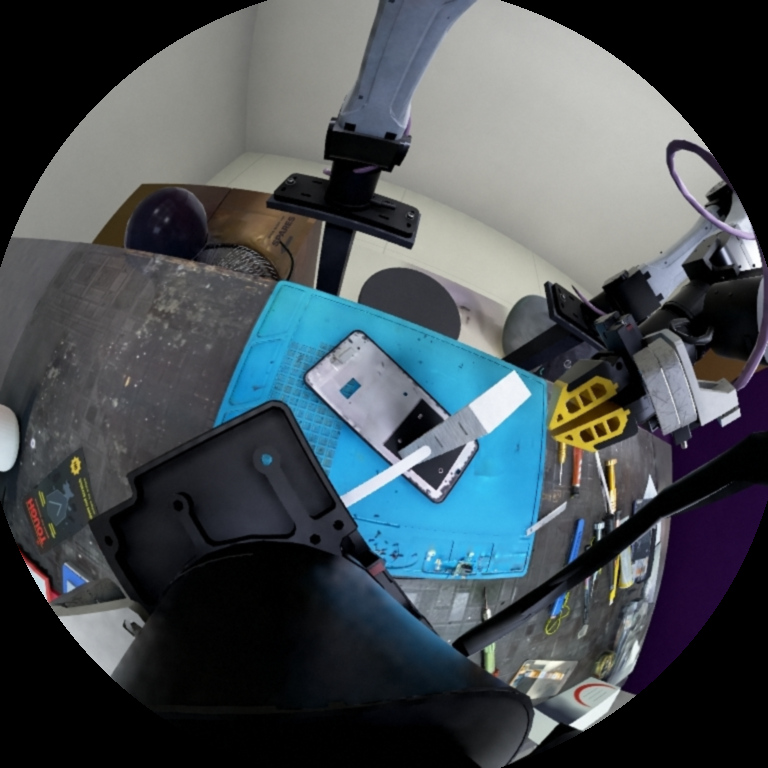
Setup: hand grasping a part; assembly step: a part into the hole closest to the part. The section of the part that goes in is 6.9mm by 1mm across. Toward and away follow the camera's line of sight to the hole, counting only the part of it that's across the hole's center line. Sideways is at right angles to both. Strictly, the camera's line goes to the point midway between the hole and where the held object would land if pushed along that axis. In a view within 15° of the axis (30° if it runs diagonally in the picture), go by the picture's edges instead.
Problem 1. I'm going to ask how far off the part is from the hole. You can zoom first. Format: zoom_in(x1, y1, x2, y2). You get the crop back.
zoom_in(350, 410, 450, 510)
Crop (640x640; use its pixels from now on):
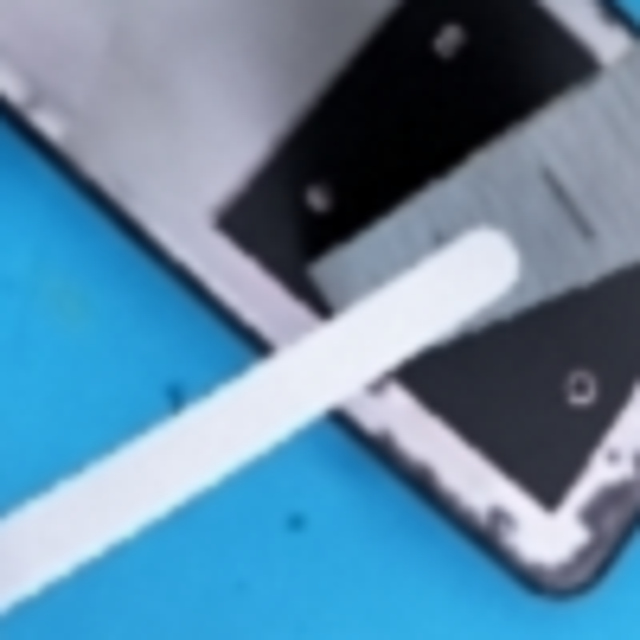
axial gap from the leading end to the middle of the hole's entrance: 5.6 mm

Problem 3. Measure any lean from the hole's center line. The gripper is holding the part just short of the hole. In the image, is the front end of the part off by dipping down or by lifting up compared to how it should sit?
down

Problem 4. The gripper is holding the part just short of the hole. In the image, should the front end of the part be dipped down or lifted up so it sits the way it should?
up

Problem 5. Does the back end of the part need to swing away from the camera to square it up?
No

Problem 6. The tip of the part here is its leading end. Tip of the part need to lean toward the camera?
No
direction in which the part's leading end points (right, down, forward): [0.83, -0.44, 0.34]

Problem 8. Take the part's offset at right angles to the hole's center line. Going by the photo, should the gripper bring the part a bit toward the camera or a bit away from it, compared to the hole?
A bit toward the camera, 3.4 mm.

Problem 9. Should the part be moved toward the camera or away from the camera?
toward the camera
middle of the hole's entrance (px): (566, 202)
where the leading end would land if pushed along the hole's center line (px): (554, 213)
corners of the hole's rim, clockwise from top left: (539, 170), (547, 166), (593, 234), (585, 238)

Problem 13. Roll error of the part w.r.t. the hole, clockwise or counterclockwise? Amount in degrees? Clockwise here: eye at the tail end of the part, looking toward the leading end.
Unclear from this view: probably between 10° clockwise and 31° counterclockwise. I'd look again from closer, or from another side.
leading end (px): (511, 245)
